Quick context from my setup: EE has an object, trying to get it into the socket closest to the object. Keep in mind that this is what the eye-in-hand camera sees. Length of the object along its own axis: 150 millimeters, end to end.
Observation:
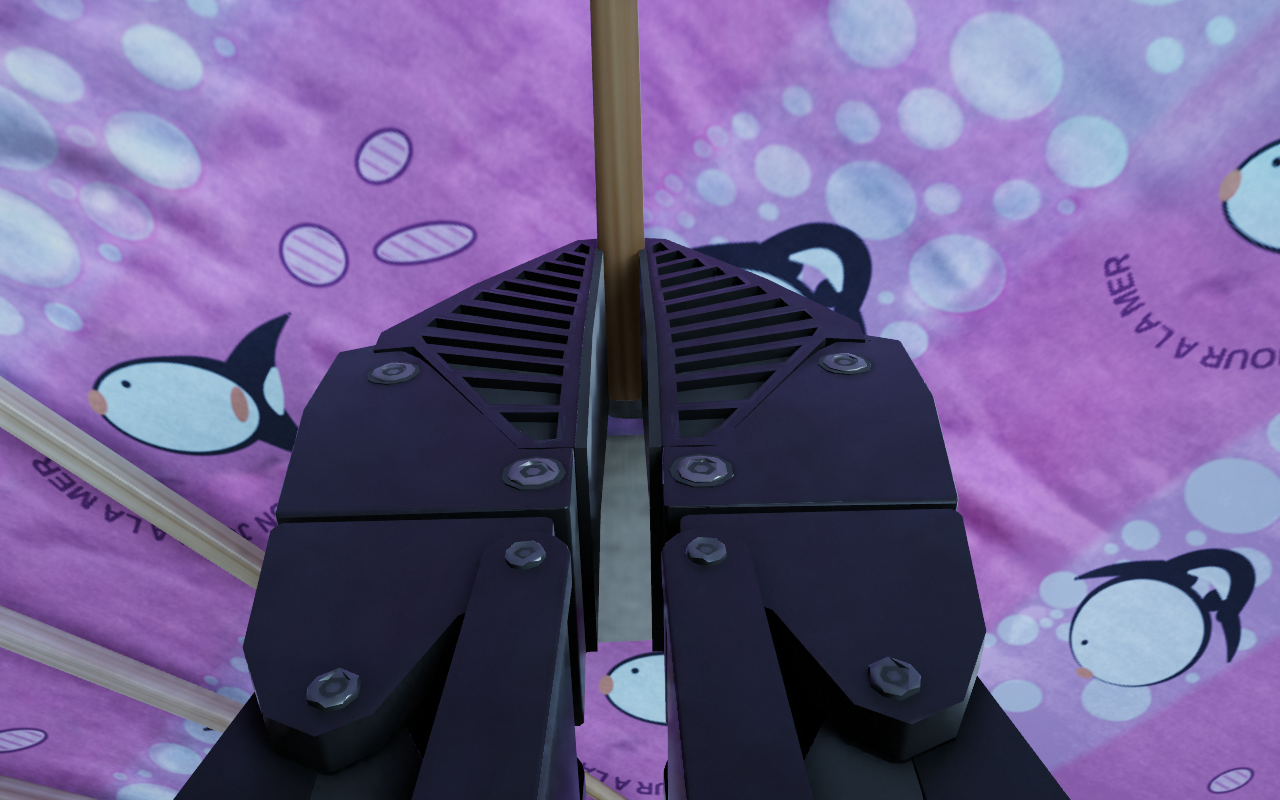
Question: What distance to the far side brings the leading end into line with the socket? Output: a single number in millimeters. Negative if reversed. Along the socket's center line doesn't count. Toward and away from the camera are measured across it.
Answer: 1.7
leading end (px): (625, 396)
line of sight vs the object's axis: 63.9 deg
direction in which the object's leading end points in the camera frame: [0.02, 0.90, 0.44]
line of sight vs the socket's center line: 62.4 deg
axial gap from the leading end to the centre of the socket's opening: 3.0 mm
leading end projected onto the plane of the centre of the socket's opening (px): (625, 412)
